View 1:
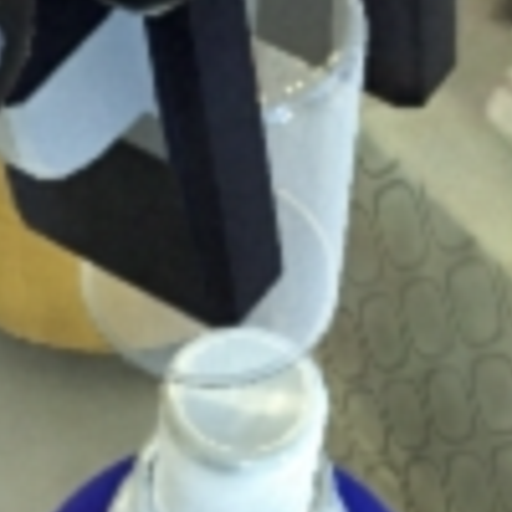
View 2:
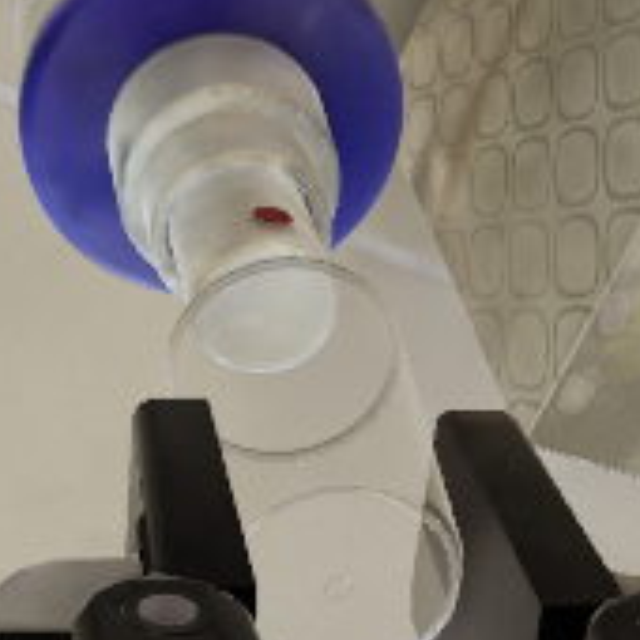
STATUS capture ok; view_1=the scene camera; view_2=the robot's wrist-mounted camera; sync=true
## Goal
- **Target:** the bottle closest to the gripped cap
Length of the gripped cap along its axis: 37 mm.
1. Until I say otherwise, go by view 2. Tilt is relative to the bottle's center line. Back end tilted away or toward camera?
away

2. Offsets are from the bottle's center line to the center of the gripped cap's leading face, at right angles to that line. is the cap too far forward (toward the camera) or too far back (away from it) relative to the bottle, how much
too far forward, 3.8 mm
